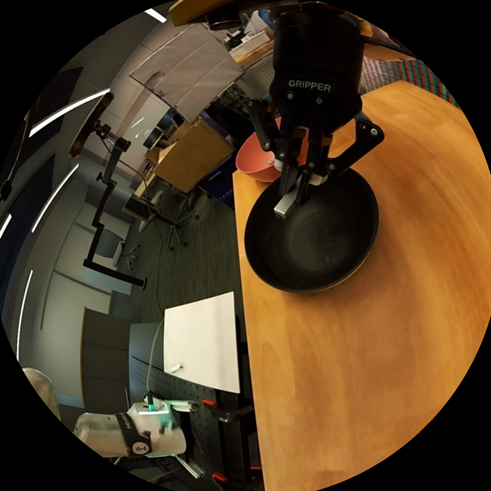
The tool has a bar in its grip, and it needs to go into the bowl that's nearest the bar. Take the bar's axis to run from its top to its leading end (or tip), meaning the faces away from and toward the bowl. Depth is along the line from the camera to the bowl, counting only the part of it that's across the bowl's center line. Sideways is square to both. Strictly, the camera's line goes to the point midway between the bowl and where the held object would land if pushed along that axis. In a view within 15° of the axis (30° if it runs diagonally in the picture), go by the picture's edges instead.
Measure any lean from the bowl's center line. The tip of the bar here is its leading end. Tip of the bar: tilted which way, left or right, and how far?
19° to the left

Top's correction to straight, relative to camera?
11° away from the camera.

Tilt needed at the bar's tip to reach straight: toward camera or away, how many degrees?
Toward, 11°

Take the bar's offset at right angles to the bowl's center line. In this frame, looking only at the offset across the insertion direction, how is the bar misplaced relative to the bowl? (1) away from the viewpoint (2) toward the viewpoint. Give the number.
1

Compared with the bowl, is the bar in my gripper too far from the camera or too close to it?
It's too far from the camera.

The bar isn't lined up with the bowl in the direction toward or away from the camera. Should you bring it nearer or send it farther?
Nearer
